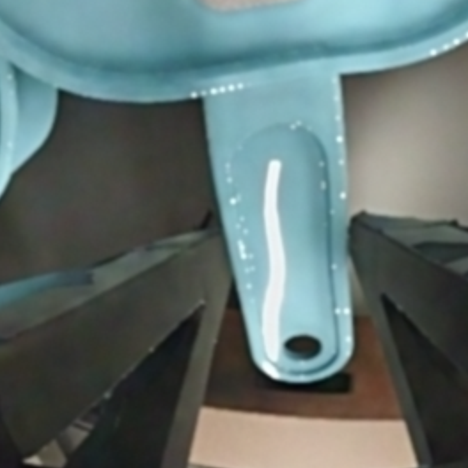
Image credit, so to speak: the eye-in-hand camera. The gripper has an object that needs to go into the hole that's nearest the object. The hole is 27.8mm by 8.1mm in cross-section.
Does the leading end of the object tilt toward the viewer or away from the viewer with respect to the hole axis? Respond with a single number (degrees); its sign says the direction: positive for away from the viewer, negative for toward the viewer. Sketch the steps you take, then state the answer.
If it were straight, the object would be seen about 33° from end-on
It's seen about 37° from end-on
Its rear end leans 37 - 33 = 4° away from the viewer, so its leading end points toward the viewer
So: -4

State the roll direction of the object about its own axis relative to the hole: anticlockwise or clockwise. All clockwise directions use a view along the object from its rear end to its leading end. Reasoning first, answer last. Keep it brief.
Across its leading end, its midline runs from (282, 375) to (325, 372)
Matched to the hole, that would run from (283, 372) to (325, 374)
So it's rolled about 9° anticlockwise
So: Anticlockwise
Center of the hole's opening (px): (304, 381)
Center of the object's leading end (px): (304, 373)
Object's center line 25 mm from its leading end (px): (298, 314)
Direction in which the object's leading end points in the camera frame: [0.10, 0.90, 0.43]
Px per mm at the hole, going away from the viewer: 2.7
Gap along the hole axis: 7.0 mm
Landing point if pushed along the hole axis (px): (304, 386)
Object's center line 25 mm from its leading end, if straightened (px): (300, 319)
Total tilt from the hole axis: 4 degrees
